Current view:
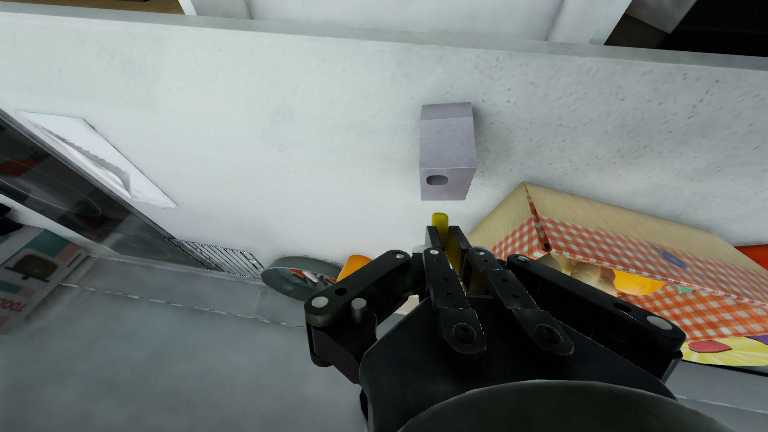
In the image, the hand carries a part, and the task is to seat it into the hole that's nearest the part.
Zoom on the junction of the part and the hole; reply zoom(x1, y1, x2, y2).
zoom(380, 150, 480, 250)
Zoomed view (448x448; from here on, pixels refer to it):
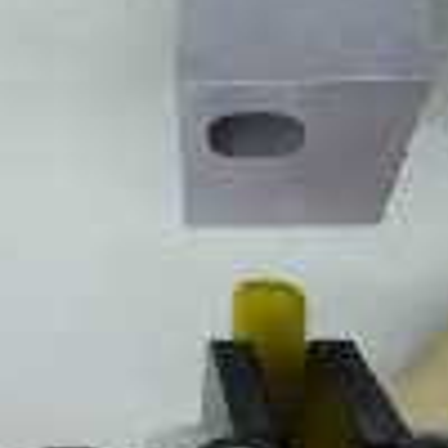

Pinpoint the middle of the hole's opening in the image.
(255, 136)

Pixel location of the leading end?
(268, 287)

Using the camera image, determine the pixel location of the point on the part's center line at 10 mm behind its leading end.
(268, 343)

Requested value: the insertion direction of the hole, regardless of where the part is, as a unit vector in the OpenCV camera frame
[0.07, -0.93, 0.35]

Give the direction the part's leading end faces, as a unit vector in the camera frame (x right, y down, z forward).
[0.09, -0.93, 0.35]

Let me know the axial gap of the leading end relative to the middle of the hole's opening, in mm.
25.9

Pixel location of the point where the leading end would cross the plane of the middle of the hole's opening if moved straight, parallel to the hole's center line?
(266, 152)

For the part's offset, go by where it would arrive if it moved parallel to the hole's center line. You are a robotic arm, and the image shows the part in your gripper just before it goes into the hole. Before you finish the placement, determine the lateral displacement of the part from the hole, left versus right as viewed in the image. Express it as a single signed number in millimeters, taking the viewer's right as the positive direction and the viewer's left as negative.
+1.9 mm

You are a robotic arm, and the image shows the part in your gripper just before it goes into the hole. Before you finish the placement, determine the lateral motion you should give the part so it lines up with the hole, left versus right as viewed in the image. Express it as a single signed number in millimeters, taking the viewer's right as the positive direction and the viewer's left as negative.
-1.9 mm

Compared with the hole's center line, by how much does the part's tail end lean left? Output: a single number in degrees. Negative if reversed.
1

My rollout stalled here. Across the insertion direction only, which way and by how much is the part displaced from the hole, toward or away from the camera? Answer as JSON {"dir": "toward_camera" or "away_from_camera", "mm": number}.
{"dir": "away_from_camera", "mm": 5.9}

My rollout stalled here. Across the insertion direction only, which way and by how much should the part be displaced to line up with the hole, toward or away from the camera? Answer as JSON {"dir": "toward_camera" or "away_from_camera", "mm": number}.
{"dir": "toward_camera", "mm": 5.9}

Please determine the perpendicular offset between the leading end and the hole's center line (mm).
6.2
